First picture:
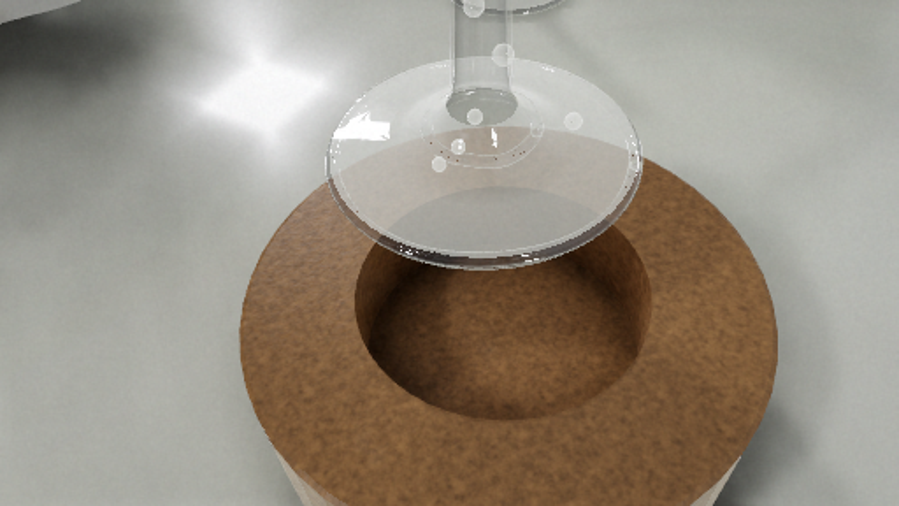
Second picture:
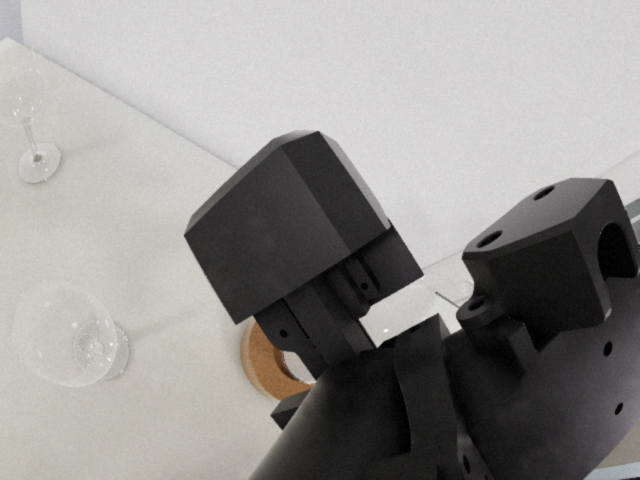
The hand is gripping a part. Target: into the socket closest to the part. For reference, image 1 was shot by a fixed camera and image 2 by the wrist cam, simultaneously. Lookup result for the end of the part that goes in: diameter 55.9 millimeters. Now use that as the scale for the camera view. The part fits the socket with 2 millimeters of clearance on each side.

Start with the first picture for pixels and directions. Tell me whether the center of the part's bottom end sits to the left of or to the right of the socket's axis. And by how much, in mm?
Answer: 3.4 mm left
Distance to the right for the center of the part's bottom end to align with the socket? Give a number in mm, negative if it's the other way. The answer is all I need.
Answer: 3.4
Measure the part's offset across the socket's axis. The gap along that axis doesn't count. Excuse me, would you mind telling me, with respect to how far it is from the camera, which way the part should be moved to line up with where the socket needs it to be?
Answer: Nearer the camera
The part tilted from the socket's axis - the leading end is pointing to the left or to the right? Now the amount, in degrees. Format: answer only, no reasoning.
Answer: 0°
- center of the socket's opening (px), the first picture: [501, 286]
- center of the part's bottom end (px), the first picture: [482, 154]
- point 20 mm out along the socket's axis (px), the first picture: [501, 217]
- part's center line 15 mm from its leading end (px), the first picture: [481, 84]
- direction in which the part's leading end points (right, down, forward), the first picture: [0.04, 0.67, 0.74]
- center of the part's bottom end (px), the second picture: [311, 352]
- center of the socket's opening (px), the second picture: [303, 350]
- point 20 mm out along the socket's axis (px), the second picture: [313, 348]
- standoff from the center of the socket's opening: 28.9 mm
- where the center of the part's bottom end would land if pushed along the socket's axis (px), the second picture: [296, 354]
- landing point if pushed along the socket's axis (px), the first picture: [484, 260]
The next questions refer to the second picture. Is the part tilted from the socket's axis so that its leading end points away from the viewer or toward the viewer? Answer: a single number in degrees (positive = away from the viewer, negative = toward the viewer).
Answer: 0
